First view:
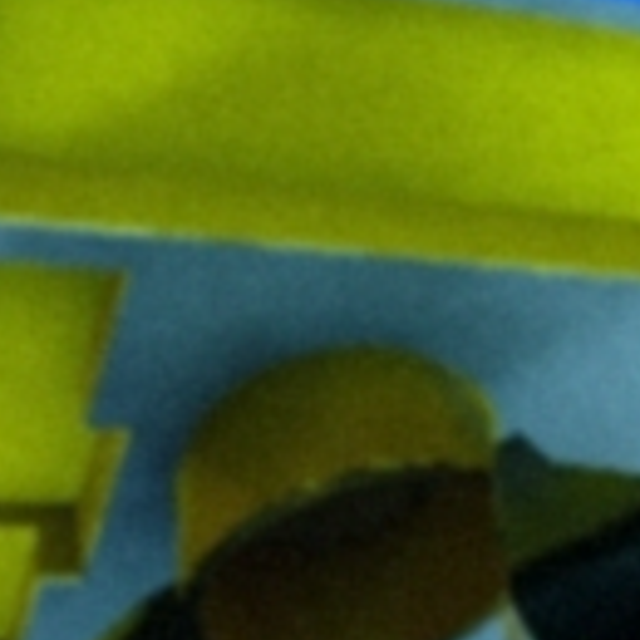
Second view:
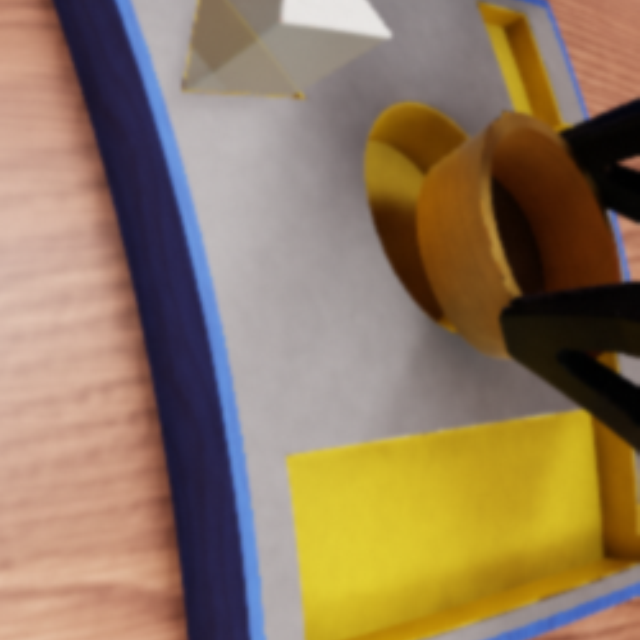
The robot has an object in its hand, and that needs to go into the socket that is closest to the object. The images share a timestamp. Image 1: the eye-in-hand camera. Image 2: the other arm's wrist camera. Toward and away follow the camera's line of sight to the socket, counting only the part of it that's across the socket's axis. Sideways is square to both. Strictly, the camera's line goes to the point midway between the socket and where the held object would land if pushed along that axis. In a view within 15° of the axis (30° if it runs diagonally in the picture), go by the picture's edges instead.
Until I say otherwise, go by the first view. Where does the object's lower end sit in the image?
[328, 445]
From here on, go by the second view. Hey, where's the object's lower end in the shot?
[482, 257]
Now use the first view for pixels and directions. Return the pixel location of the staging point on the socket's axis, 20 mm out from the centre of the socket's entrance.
[366, 573]
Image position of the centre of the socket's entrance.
[341, 473]
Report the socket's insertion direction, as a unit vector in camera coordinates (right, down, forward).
[-0.21, -0.55, 0.81]
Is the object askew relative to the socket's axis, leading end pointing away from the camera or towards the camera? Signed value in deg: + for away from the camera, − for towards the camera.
-1
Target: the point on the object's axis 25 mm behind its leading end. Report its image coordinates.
[363, 578]
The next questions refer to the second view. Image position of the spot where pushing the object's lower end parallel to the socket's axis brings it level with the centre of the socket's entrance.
[473, 259]
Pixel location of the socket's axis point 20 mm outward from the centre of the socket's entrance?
[505, 197]
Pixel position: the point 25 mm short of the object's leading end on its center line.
[554, 235]
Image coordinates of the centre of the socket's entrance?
[448, 216]
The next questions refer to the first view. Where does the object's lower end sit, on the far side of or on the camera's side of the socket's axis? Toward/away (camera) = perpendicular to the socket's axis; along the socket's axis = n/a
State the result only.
camera's side
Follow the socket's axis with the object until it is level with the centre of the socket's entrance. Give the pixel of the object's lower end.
[325, 431]
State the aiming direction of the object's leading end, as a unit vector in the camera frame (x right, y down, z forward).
[-0.22, -0.56, 0.80]
